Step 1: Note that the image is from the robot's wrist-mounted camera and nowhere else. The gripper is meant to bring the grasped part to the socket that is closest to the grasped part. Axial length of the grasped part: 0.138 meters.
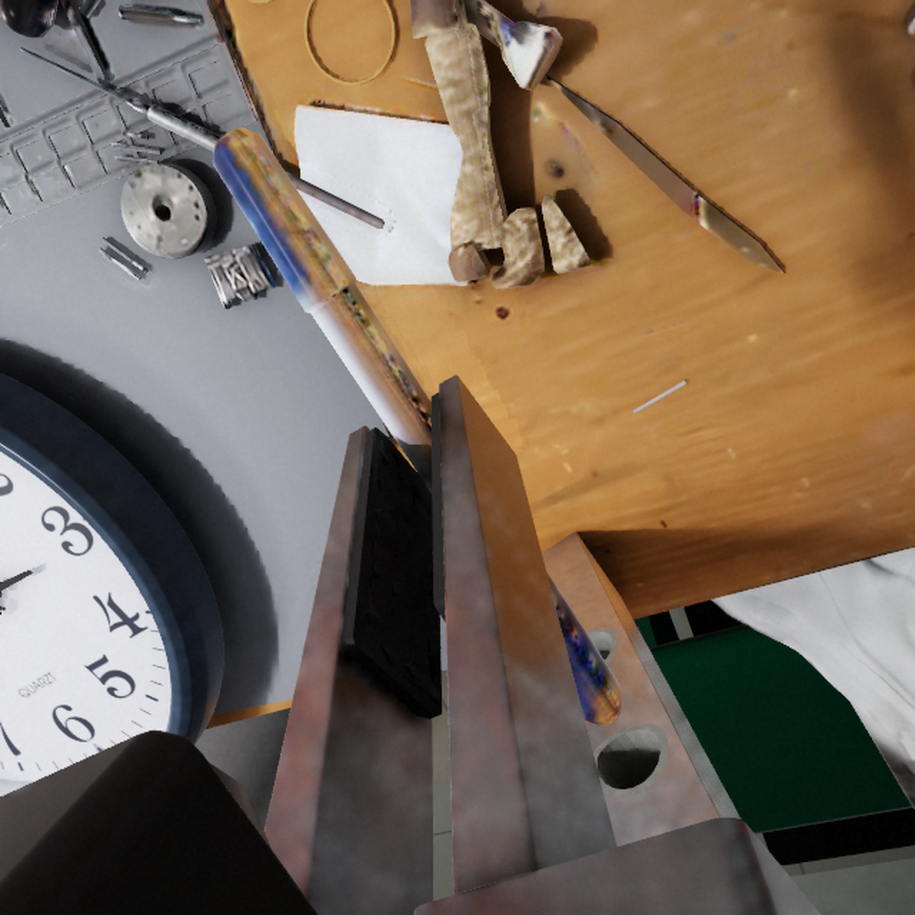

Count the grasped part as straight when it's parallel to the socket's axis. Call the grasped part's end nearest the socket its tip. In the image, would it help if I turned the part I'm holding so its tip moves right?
Yes
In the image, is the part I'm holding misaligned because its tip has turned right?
No
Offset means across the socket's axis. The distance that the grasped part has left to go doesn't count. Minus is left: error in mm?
2 mm
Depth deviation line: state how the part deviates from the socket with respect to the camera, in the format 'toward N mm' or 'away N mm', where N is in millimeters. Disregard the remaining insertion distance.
toward 12 mm
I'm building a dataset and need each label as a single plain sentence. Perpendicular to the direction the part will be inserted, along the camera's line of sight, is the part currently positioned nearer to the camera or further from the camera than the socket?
It is positioned nearer to the camera.
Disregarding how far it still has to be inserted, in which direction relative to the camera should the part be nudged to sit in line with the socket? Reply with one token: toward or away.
away
